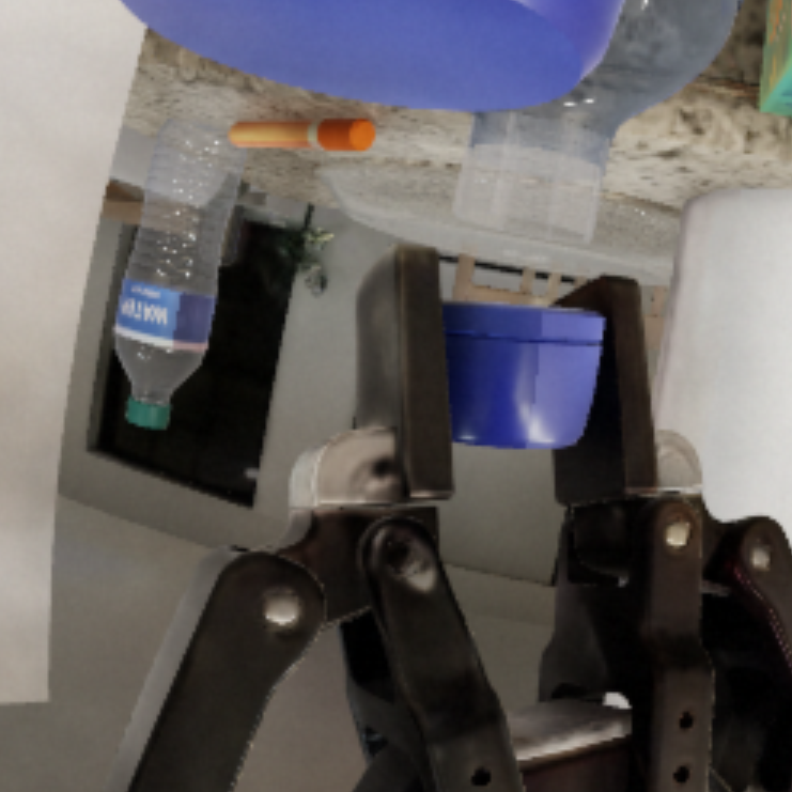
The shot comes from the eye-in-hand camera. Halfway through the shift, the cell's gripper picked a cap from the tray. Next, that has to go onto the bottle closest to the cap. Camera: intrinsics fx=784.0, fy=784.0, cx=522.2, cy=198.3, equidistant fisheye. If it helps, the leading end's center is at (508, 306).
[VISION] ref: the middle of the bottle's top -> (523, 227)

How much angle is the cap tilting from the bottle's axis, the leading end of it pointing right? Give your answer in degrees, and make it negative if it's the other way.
-7
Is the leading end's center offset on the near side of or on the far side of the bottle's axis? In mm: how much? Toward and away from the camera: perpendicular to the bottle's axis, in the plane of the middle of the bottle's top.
Unclear from this view: probably between 10.0 mm to the near side and 10.0 mm to the far side. A closer look or another angle would help.
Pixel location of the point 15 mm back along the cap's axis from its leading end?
(501, 397)
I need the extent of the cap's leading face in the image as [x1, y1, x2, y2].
[412, 297, 604, 312]
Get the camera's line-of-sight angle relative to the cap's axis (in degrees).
88°
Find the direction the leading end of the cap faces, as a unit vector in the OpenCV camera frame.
[0.07, -0.98, 0.17]
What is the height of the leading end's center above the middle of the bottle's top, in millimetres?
14.2 mm
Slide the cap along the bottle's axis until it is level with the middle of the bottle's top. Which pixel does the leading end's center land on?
(524, 221)
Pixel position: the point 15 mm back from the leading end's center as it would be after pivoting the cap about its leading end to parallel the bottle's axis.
(491, 395)
